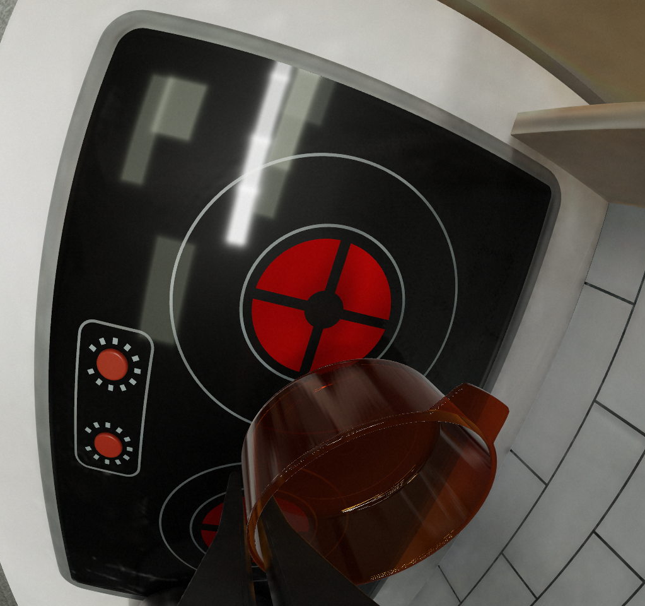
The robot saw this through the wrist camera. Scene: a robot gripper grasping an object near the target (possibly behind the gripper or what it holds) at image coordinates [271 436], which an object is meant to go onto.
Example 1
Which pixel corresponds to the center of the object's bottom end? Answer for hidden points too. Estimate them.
(345, 445)
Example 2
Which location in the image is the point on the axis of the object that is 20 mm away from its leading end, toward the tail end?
(363, 481)
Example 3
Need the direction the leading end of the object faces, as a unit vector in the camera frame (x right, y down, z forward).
[-0.29, -0.36, 0.89]
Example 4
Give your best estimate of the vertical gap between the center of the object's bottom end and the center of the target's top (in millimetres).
12.5
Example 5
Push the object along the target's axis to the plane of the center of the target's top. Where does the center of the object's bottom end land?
(337, 427)
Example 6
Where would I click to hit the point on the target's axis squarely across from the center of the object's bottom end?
(275, 456)
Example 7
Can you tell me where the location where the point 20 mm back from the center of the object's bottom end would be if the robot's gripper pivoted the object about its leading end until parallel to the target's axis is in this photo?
(361, 479)
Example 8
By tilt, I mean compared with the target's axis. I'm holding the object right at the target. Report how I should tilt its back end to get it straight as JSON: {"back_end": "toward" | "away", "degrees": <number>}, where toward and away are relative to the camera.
{"back_end": "toward", "degrees": 5}
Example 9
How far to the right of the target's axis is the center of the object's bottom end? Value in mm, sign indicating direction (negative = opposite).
26.5
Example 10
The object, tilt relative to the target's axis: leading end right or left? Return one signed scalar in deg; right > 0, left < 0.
-1
